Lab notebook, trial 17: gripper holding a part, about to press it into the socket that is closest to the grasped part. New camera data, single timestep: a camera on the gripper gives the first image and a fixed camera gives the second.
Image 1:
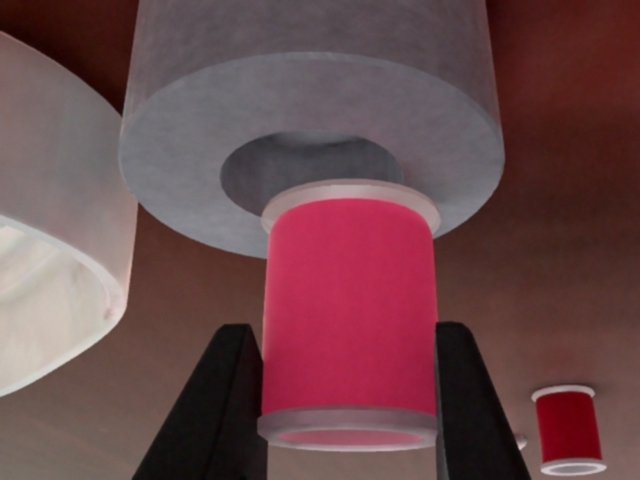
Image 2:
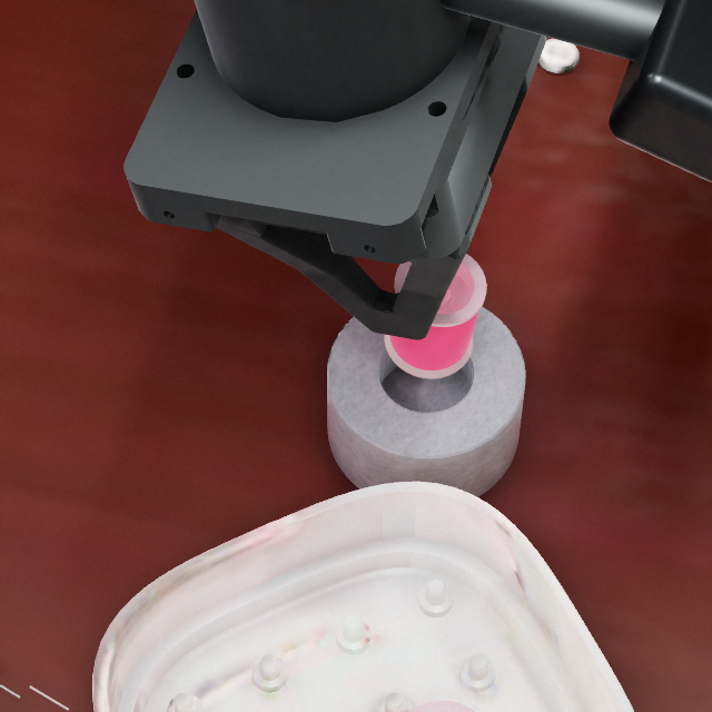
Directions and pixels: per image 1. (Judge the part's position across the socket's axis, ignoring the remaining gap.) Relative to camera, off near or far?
Near
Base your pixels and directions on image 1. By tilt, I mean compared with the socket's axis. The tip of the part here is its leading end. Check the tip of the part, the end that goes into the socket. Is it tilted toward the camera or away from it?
Toward the camera
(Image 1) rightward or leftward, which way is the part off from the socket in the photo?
rightward
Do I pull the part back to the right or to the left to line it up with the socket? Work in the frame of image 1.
left
